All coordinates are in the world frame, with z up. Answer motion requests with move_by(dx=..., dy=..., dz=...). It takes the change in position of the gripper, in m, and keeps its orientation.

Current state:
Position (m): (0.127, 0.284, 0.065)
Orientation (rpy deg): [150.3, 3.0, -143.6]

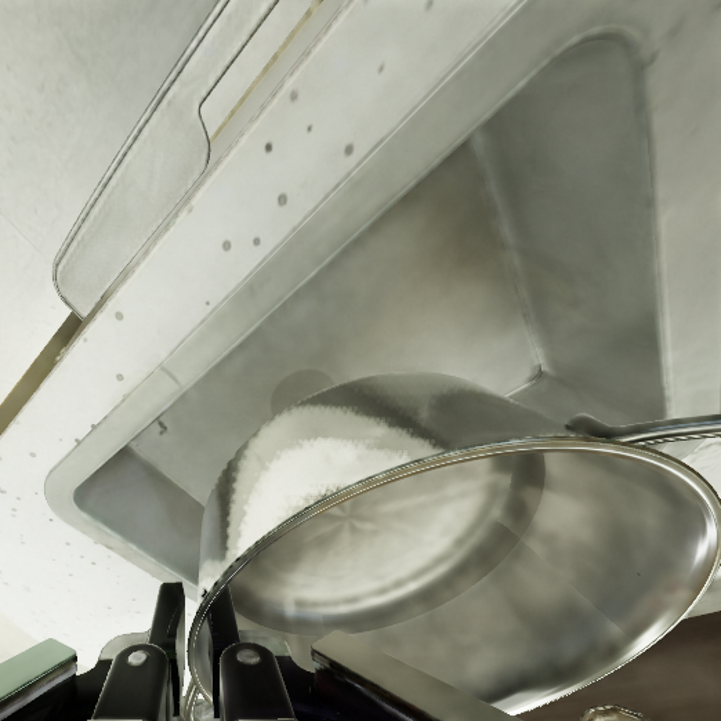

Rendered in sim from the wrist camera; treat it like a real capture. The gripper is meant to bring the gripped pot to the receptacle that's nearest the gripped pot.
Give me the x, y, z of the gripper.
(0.127, 0.284, 0.065)
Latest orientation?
[150.3, 3.0, -143.6]
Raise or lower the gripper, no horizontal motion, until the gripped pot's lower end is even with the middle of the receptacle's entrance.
move_by(dx=0.000, dy=0.000, dz=-0.033)
